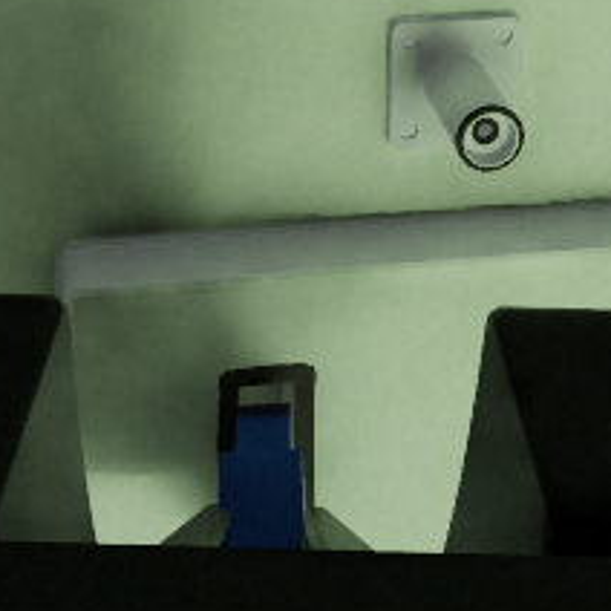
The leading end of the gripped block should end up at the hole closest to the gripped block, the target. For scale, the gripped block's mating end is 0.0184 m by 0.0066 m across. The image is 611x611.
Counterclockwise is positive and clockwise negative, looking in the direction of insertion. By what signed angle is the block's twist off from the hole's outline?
+4°
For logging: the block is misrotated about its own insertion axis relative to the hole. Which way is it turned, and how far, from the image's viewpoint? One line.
counterclockwise 4 degrees
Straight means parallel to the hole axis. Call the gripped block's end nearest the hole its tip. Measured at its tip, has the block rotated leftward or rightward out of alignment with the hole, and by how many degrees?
Rightward, 9°
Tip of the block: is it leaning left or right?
Right.
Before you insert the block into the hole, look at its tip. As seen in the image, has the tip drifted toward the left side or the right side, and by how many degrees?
The right side, 9 degrees
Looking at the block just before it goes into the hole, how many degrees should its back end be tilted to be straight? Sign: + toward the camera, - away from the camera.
-3°
